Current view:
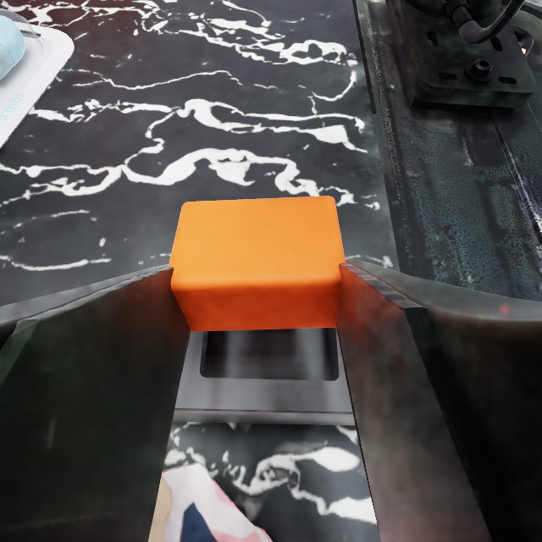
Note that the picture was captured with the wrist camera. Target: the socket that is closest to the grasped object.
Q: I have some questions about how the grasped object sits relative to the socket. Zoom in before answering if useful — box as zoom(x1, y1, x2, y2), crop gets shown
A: zoom(150, 190, 420, 460)
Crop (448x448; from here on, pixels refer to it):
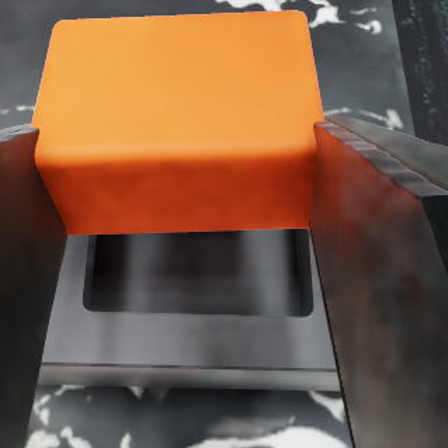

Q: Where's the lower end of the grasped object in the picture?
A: (186, 161)

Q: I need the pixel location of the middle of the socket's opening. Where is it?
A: (200, 233)

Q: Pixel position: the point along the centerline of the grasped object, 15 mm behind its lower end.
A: (180, 105)

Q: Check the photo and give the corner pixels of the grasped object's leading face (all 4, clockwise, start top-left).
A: (77, 103), (298, 95), (317, 232), (54, 240)

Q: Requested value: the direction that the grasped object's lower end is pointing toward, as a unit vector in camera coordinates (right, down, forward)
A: [0.05, 0.65, 0.76]

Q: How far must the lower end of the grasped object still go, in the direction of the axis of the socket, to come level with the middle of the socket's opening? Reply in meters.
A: 0.0203 m

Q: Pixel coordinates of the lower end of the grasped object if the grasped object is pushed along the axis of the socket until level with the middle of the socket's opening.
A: (182, 204)

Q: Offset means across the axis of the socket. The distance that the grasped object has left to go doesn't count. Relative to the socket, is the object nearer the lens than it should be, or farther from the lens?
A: Farther

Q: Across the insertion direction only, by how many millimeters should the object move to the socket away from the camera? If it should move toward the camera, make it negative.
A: -5.8 mm

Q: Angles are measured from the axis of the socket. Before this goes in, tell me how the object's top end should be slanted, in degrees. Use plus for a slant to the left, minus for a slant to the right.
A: -7°

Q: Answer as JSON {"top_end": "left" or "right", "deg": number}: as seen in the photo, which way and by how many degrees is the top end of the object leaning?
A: {"top_end": "left", "deg": 7}

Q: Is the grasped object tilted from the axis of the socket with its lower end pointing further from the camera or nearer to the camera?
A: Nearer

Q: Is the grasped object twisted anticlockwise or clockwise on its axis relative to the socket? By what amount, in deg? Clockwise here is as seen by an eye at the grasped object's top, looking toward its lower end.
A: Anticlockwise, 1°

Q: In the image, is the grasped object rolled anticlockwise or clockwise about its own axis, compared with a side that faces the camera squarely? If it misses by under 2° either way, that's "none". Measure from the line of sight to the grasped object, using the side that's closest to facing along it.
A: Clockwise
